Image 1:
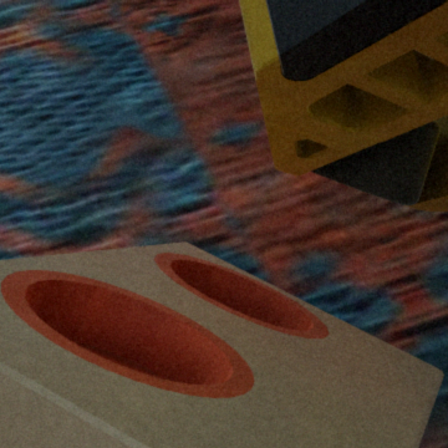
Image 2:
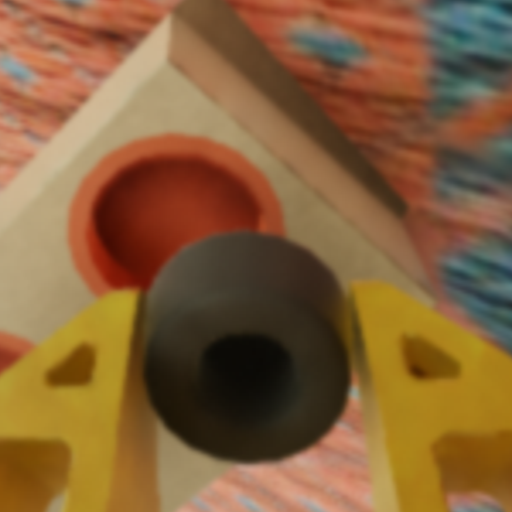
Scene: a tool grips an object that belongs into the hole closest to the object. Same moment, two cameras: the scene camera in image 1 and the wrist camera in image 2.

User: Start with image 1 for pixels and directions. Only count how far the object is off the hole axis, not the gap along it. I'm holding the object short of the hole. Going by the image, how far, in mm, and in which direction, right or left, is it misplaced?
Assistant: 8 mm, right
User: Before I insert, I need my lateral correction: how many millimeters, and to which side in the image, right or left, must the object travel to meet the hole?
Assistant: 8 mm, left
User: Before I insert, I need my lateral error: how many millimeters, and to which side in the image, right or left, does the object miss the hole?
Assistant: 8 mm, right
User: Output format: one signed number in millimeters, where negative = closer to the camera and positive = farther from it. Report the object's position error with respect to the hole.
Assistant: 5
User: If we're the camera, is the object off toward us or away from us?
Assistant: away from us
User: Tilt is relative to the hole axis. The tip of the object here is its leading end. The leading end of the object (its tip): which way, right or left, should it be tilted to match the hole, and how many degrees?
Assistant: Left, 4°
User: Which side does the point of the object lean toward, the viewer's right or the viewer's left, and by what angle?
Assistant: The viewer's right, 4°
